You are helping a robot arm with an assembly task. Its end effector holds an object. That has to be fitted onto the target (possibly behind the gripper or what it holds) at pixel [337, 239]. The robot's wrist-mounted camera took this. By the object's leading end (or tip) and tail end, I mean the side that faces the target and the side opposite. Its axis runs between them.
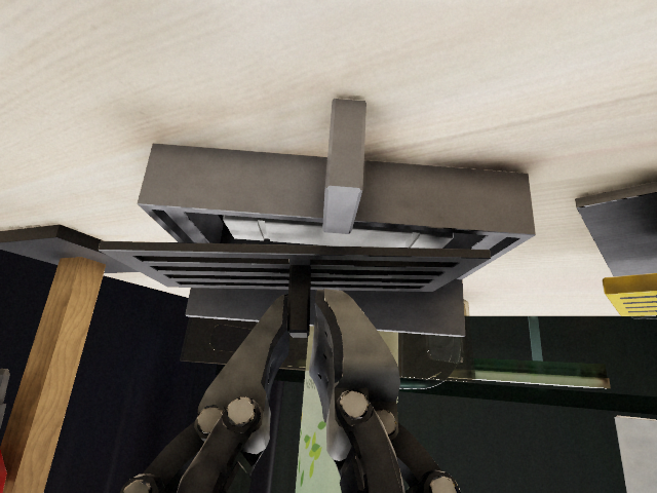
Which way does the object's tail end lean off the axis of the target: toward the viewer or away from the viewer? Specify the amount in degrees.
1° away

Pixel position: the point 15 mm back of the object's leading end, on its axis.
(300, 303)

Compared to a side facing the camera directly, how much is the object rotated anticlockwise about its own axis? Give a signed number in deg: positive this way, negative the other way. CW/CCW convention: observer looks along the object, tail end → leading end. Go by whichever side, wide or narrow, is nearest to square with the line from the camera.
+2

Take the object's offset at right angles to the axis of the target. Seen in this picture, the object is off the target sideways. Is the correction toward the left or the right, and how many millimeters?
Toward the right, 14.3 mm

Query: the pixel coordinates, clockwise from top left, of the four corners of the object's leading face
(99, 240), (490, 249), (432, 285), (168, 280)

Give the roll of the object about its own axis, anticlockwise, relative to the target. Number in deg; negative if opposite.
-1

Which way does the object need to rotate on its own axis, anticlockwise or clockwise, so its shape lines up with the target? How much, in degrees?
1° anticlockwise

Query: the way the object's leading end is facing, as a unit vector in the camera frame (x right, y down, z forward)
[0.01, -0.95, 0.30]

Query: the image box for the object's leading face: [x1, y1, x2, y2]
[99, 240, 490, 285]

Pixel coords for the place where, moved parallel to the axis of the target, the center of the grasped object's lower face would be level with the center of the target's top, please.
(304, 234)

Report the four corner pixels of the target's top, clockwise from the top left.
(263, 223), (413, 235), (401, 252), (270, 242)
